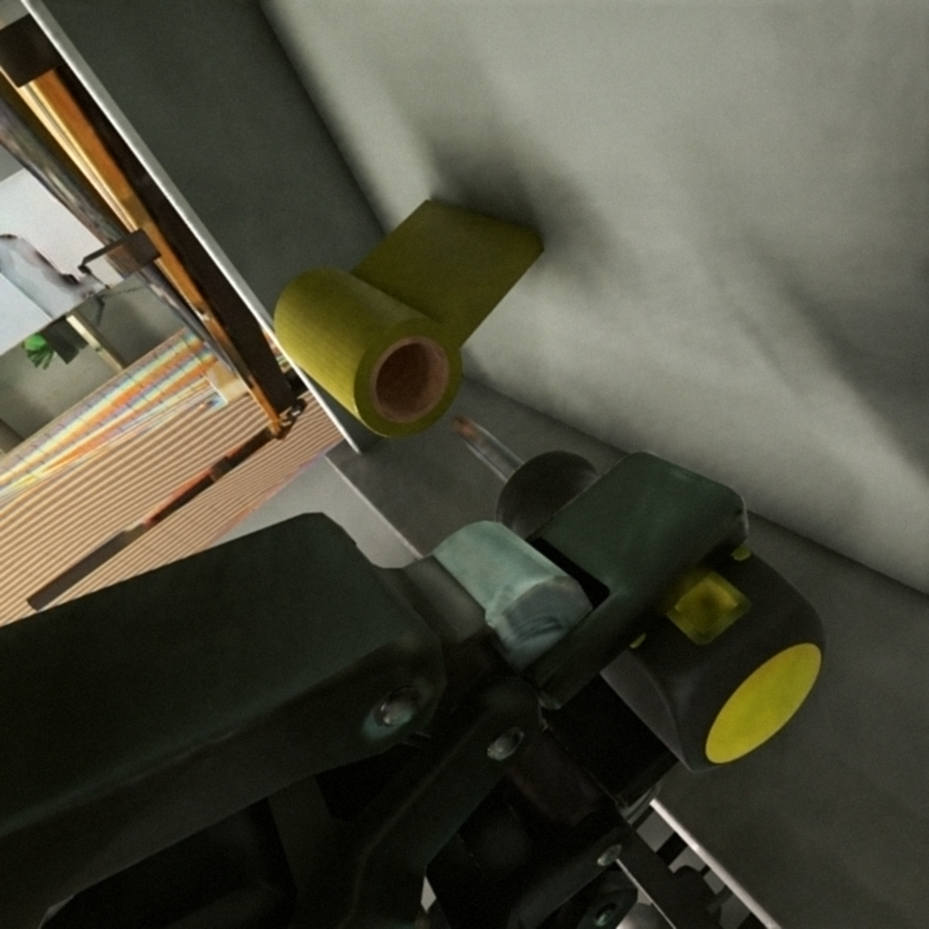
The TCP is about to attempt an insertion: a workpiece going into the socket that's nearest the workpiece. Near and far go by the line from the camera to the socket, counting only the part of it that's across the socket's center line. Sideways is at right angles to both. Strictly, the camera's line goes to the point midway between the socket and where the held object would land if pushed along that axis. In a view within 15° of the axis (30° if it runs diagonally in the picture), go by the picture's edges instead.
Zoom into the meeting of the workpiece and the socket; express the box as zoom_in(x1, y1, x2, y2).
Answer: zoom_in(270, 190, 610, 530)
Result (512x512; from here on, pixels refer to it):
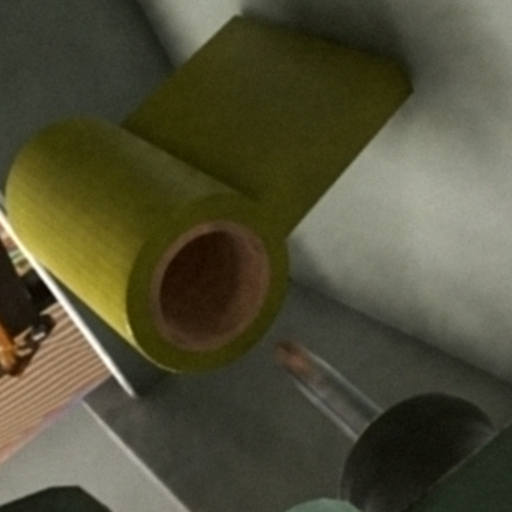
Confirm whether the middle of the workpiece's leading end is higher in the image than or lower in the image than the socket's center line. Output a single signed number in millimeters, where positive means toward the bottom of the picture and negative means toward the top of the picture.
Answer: +1.2
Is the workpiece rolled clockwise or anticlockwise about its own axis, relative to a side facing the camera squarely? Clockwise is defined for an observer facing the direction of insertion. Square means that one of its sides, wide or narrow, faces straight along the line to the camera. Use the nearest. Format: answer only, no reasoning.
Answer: clockwise
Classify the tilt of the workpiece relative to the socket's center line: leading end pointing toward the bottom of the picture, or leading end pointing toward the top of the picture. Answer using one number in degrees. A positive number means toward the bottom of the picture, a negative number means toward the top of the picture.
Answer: -4
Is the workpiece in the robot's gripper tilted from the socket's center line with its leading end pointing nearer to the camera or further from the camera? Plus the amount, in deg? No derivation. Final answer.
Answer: 5° further
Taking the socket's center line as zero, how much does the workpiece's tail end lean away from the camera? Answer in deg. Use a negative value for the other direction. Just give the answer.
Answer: -5
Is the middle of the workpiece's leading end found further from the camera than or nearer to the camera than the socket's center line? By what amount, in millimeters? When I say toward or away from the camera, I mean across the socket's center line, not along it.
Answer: 11.6 mm further
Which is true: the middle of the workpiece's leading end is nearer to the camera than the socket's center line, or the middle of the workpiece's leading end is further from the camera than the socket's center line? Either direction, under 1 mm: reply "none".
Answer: further
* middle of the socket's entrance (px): (211, 287)
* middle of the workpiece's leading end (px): (276, 343)
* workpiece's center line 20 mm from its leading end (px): (333, 395)
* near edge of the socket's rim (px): (171, 258)
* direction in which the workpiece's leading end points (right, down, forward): [-0.45, -0.46, 0.76]
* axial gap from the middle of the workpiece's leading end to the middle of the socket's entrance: 8.4 mm
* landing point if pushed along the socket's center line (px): (250, 324)
